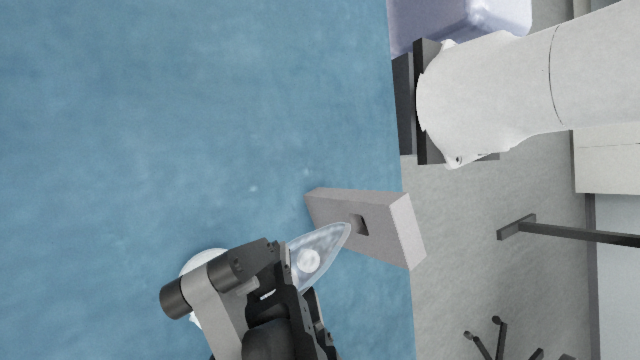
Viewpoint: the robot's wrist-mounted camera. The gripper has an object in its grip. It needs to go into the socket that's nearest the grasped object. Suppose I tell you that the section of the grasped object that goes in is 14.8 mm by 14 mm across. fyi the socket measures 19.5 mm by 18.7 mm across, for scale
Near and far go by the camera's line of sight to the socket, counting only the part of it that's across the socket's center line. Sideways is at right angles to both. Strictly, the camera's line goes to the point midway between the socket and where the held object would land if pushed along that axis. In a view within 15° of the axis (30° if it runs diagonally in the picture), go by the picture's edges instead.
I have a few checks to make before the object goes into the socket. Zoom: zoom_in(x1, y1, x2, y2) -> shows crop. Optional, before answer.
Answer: zoom_in(280, 180, 390, 290)
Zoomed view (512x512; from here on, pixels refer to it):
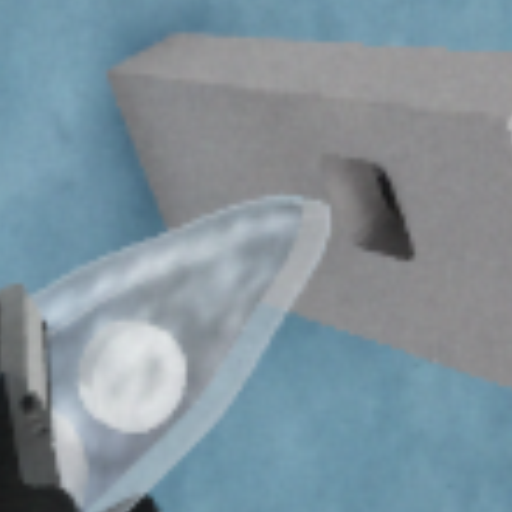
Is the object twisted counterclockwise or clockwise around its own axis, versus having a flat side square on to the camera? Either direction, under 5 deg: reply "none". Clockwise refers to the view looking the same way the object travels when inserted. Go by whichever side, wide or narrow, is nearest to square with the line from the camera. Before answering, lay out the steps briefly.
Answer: Across its leading end, its midline runs from [305, 192] to [318, 216]
Square to the camera, that would run from [302, 193] to [321, 215]
So it's rolled about 26° clockwise
Final answer: clockwise
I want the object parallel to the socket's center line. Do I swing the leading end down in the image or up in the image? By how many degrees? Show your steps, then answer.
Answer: Leading end at [312, 204]
50 mm back along its center line: [90, 390]
If it were straight, that would be at [79, 362]
The difference has a component of 29.1 px down in the image
At about 6.56 px/mm, that's 29.1 / 6.56 = 4.4 mm
Its back end leans asin(4.4 / 50) = 5° that way, so its leading end points up in the image
Final answer: 5 deg down
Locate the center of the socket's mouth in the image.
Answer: [365, 206]
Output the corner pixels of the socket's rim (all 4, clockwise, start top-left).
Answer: [314, 151], [384, 163], [419, 263], [348, 245]
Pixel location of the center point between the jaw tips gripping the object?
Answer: [37, 457]
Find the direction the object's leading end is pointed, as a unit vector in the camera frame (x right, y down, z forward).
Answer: [0.74, -0.51, 0.44]
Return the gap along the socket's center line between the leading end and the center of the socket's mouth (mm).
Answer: 8.7
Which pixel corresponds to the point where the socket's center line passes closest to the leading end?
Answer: [330, 231]
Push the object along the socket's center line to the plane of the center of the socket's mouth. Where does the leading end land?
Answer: [347, 180]
